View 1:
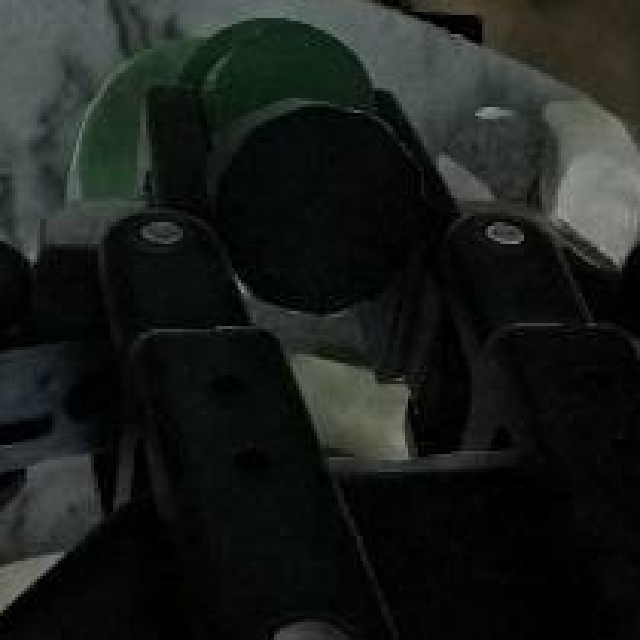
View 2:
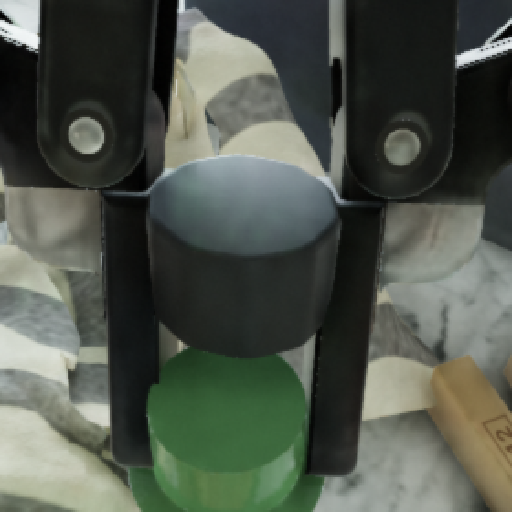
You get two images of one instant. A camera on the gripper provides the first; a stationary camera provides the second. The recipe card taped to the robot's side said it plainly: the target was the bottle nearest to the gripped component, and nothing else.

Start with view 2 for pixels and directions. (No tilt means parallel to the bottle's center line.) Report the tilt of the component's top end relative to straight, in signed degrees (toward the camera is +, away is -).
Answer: -10°

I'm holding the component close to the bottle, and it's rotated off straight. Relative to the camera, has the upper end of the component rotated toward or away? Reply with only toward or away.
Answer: away

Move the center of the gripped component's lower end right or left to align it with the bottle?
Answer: left

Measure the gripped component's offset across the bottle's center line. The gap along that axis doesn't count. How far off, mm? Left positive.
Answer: -1.6 mm

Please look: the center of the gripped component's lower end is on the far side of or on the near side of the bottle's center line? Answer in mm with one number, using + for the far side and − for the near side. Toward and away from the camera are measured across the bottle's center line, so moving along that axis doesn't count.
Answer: 11.3

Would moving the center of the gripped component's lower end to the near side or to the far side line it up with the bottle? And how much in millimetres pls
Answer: near side, 11.3 mm

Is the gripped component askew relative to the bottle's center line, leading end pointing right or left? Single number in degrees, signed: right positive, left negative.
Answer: -1

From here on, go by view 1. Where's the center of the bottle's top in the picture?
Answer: (295,106)

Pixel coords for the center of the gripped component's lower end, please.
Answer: (295,197)

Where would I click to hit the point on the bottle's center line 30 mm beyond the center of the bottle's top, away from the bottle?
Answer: (353,65)

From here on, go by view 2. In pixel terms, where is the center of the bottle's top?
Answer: (226,401)

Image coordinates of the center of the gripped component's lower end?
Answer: (240,299)

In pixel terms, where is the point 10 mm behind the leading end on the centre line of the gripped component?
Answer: (243,235)

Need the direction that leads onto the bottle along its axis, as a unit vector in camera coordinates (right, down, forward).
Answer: [-0.02, 0.60, 0.80]

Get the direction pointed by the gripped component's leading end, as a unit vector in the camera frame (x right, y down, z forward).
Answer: [-0.04, 0.73, 0.68]

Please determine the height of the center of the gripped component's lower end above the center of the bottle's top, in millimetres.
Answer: 6.3 mm

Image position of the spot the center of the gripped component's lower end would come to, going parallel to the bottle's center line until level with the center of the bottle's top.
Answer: (240,330)

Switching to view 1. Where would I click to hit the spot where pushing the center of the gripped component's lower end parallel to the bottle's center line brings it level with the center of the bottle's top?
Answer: (285,200)

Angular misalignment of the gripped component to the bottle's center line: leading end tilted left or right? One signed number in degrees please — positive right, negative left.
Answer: 1
